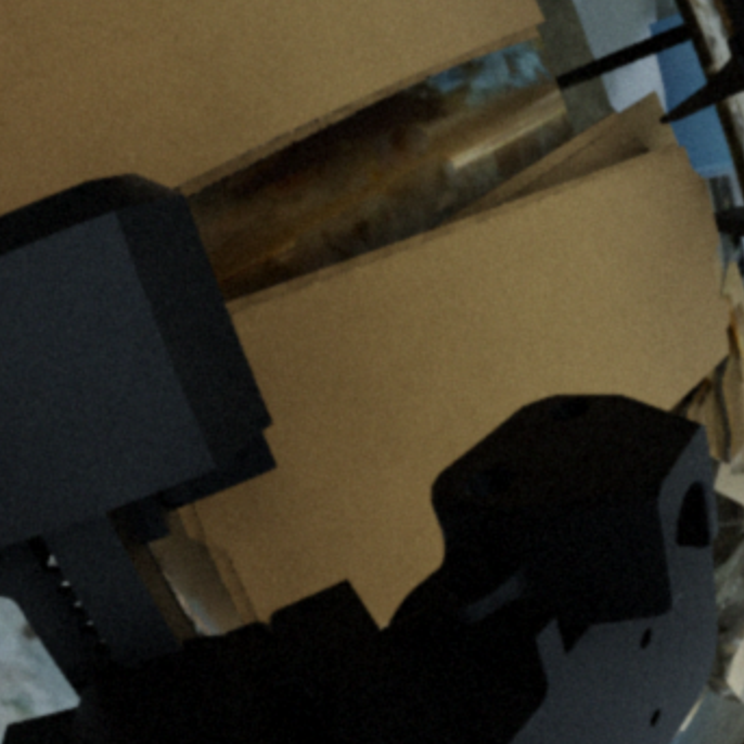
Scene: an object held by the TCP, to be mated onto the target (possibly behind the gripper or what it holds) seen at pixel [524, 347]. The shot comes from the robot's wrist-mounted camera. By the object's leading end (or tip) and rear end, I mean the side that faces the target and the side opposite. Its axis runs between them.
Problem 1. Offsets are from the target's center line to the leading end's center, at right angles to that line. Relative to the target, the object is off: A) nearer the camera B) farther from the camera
A

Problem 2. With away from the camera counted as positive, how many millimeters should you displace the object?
10.1 mm

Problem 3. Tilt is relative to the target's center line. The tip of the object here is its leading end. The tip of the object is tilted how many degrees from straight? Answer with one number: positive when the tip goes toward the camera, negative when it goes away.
-2°

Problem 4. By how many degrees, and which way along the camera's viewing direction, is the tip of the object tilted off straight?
2° away from the camera

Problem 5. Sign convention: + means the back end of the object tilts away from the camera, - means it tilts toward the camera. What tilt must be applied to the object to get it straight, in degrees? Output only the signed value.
+2

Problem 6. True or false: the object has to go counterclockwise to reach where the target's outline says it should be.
True.
